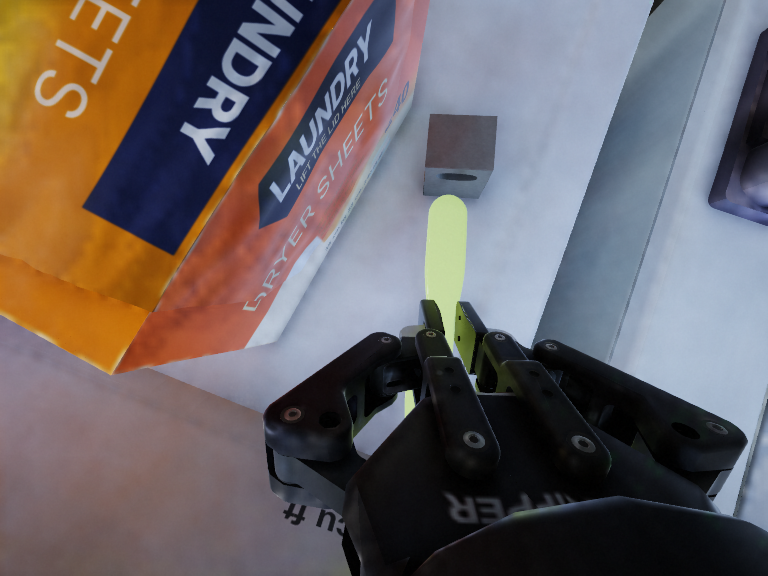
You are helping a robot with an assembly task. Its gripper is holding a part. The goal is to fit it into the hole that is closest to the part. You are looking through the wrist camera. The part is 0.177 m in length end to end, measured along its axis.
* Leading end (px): x=449, y=195
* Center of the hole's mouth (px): x=456, y=177
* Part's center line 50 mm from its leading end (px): x=442, y=281
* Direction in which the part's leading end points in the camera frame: [0.10, -0.99, 0.10]

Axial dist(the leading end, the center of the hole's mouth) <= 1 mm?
No
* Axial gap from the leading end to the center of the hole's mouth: 10.0 mm
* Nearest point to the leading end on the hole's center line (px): x=455, y=194
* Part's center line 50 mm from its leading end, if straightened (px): x=442, y=281
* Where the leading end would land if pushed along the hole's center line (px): x=450, y=178
